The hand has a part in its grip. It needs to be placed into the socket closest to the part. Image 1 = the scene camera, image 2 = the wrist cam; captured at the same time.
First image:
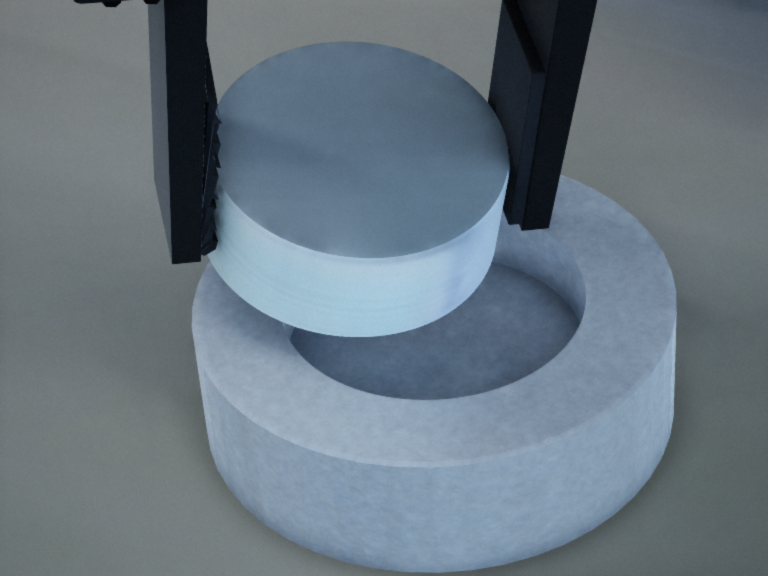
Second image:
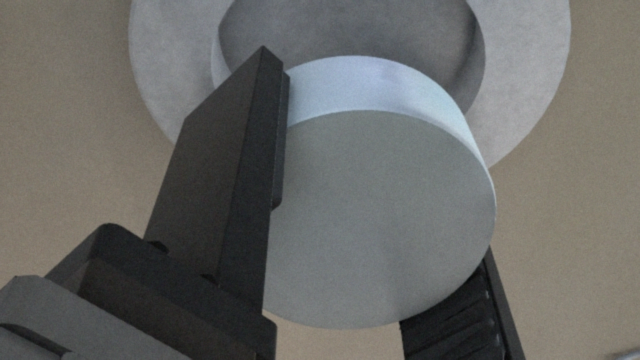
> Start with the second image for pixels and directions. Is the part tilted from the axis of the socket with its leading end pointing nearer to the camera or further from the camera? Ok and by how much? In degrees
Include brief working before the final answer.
Leading end at [345, 172]
20 mm back along its center line: [352, 218]
If it were straight, that would be at [347, 230]
The difference has a component of 10.6 px nearer to the camera
At about 2.48 px/mm, that's 10.6 / 2.48 = 4.3 mm
Its rear end leans asin(4.3 / 20) = 12° that way, so its leading end points further from the camera
Answer: further, 12°

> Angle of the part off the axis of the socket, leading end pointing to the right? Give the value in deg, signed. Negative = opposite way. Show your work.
Leading end at [345, 172]
20 mm back along its center line: [352, 218]
If it were straight, that would be at [347, 230]
The difference has a component of 6.0 px to the right
At about 4.0 px/mm, that's 6.0 / 4.0 = 1.5 mm
Its rear end leans asin(1.5 / 20) = 4° that way, so its leading end points to the left
Answer: -4

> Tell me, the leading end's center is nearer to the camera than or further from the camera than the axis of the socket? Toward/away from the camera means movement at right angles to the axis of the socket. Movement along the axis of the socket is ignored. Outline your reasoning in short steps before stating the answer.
The second image: leading end at [345, 172], socket at [347, 76]
The first image: leading end at [348, 223], socket at [432, 297]
Let g be the gap along the axis, d the offset away from the second image's camera, and s the offset to the right in the second image
s ≈ -1.0 mm
In the second image it looks 25.8 mm out along the axis: 0.63 g + 0.78 d = 25.8
In the first image it looks -18.6 mm across the axis (right is positive): -0.86 d - 0.51 s = -18.6
Solving: g = 13.4 mm, d = 22.2 mm
Answer: further

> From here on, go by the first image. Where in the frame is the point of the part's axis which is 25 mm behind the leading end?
[357, 148]

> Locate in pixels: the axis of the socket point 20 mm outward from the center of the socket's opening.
[428, 229]

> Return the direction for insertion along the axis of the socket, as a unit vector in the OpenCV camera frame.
[0.06, 0.77, 0.63]

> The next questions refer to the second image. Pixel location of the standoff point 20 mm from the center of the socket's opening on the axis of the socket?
[348, 129]

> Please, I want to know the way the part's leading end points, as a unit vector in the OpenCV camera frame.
[-0.05, -0.58, 0.81]

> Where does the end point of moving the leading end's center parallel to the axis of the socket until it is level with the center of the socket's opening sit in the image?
[345, 137]

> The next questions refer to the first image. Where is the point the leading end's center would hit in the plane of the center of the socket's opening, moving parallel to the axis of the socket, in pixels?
[352, 268]

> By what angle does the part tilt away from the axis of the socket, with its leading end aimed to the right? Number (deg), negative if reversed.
-8

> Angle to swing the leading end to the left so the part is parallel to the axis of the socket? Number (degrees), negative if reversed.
-8
